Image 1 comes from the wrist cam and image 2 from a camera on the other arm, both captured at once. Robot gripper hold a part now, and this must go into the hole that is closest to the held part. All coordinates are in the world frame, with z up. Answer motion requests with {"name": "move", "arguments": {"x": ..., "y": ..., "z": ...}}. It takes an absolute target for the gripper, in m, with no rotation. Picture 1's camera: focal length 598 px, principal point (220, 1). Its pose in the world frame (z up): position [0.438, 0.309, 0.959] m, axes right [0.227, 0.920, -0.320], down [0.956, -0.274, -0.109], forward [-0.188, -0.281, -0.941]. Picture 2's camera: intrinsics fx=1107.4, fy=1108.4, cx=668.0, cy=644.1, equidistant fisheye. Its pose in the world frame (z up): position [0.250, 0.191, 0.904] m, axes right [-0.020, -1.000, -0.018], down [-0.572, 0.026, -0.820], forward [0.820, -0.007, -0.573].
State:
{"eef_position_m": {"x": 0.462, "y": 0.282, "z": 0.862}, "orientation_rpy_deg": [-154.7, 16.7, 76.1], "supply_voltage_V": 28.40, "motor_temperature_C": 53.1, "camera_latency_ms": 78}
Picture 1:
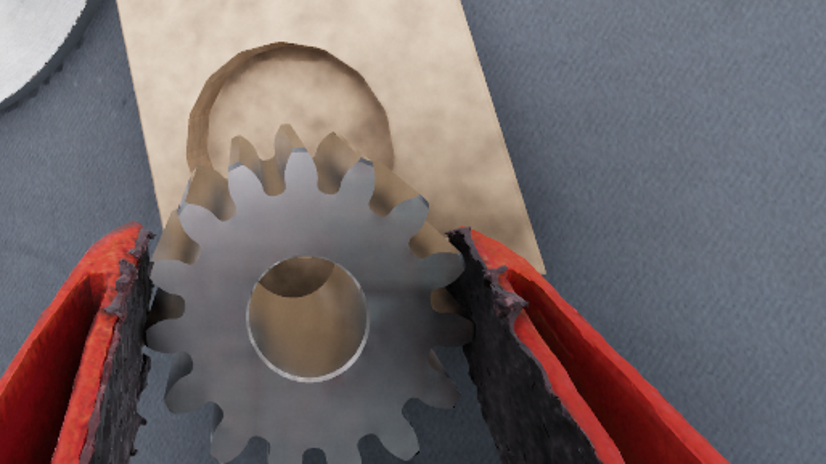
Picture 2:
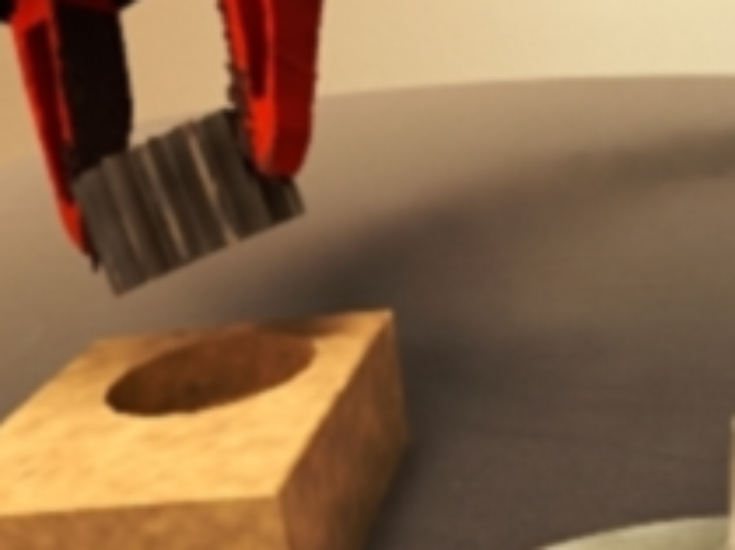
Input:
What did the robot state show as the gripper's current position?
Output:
{"x": 0.462, "y": 0.282, "z": 0.862}
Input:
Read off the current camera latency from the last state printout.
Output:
78 ms
